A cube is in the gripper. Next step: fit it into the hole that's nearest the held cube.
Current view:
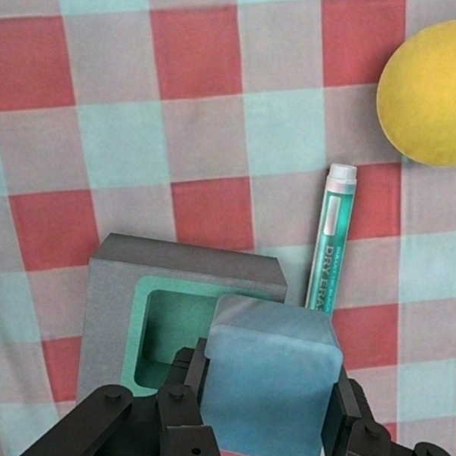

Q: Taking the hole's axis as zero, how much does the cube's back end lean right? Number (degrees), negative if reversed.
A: -5
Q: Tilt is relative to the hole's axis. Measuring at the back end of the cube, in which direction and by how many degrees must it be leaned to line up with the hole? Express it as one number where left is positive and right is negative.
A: -5°
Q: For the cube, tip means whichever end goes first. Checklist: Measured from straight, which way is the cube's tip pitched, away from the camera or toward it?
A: The tip is pitched 4° away from the camera.
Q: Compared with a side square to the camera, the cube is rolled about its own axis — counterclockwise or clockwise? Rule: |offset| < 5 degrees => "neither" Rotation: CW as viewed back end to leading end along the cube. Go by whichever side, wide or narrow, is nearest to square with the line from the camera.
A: Clockwise
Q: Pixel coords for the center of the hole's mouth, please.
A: [196, 348]
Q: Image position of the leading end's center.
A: [263, 353]
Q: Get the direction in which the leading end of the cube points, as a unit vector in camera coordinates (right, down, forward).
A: [0.02, -0.20, 0.98]
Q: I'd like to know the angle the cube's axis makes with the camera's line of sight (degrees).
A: 27 degrees
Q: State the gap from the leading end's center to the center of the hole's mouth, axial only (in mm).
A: 7.3 mm
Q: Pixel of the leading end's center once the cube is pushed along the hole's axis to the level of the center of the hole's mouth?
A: [262, 345]
